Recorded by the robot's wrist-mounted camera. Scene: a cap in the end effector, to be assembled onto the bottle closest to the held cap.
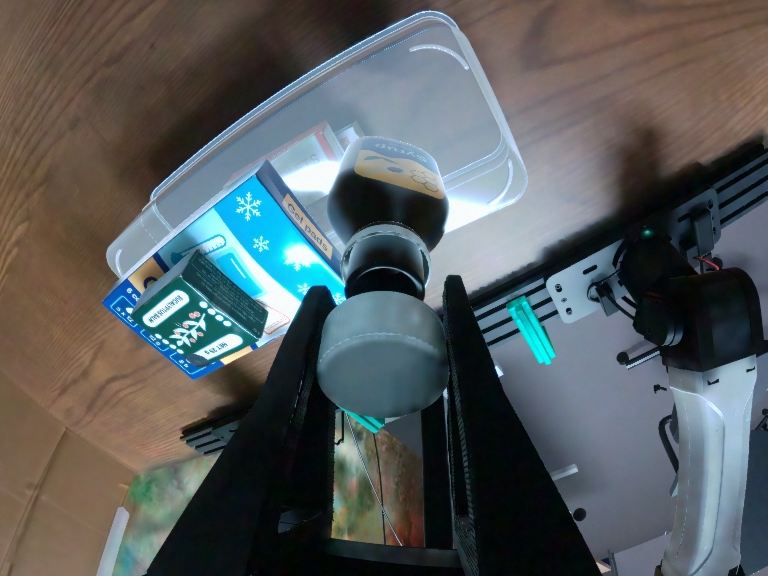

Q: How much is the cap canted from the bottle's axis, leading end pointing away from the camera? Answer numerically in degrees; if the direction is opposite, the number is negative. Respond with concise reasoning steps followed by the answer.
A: Leading end at x=383, y=339
10 mm back along its center line: x=382, y=369
If it were straight, that would be at x=382, y=370
The difference has a component of 0.5 px closer to the camera
At about 2.82 px/mm, that's 0.5 / 2.82 = 0.2 mm
Its tail end leans asin(0.2 / 10) = 1° that way, so its leading end points farther from the camera
Answer: 1

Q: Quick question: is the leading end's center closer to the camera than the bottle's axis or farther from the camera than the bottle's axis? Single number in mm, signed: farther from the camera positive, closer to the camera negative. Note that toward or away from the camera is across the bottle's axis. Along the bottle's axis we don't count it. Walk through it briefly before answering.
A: Leading end at x=383, y=339, bottle at x=384, y=294
Gap along the axis ≈ 24.4 mm
Pushed straight on, it lands at x=385, y=281
Its miss has a component of 13.7 px closer to the camera
Scale that way ≈ 2.65 px/mm
Offset = 13.7 / 2.65 = 5.2 mm
Answer: -5.2
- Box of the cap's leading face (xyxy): [322, 290, 444, 379]
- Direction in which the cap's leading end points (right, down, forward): [0.01, -0.59, 0.80]
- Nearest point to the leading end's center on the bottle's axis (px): x=382, y=353
